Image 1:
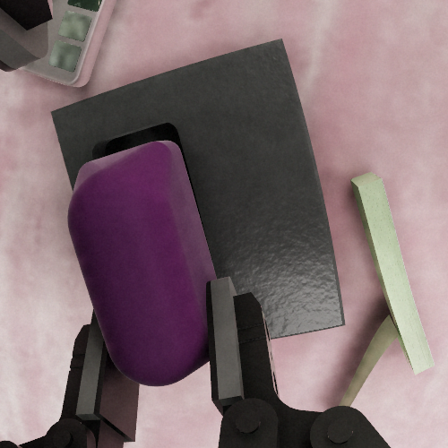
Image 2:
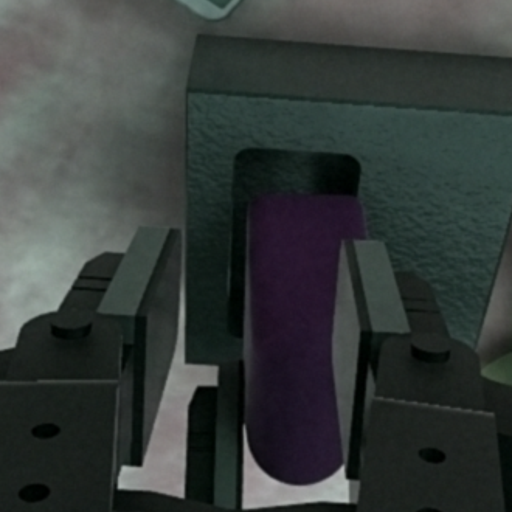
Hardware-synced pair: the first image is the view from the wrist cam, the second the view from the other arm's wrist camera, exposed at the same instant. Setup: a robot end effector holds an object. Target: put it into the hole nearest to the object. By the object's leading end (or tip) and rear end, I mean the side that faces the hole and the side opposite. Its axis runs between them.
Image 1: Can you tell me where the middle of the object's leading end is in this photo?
[163, 248]

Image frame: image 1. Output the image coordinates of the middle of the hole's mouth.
[157, 229]

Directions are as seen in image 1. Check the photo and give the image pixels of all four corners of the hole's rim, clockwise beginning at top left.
[88, 143], [174, 118], [225, 313], [142, 326]

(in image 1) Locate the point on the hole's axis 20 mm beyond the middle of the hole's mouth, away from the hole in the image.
[138, 246]

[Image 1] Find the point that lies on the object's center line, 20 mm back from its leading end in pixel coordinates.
[148, 267]

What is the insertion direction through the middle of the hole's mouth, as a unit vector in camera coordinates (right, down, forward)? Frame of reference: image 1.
[0.28, -0.18, 0.94]

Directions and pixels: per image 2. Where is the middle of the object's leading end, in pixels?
[299, 290]

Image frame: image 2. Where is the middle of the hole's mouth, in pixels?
[288, 253]

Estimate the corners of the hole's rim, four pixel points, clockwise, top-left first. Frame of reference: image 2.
[233, 145], [363, 155], [335, 345], [225, 337]

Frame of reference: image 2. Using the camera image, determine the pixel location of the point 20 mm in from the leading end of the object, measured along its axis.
[303, 350]

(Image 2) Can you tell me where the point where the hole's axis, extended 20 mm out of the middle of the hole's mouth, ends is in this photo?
[286, 311]

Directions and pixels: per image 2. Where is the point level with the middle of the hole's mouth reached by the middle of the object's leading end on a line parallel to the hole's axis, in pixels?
[299, 267]

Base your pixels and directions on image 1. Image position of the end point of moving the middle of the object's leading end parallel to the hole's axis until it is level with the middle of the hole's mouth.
[170, 241]

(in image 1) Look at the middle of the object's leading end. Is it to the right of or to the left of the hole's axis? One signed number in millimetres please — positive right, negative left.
+4.4

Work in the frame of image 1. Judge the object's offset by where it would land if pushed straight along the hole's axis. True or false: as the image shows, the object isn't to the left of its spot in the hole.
True

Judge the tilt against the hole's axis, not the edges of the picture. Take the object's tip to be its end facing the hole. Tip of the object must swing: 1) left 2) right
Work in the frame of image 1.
2

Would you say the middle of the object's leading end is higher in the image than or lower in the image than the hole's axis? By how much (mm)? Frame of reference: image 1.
Lower, 3.7 mm

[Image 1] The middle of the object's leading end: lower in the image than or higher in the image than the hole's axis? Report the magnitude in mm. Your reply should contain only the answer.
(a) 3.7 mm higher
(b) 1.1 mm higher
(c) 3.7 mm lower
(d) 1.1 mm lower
c

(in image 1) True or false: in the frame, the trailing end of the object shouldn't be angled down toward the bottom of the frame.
False

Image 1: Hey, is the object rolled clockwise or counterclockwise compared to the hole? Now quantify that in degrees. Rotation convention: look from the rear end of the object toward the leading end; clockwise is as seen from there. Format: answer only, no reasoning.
Counterclockwise, 1°
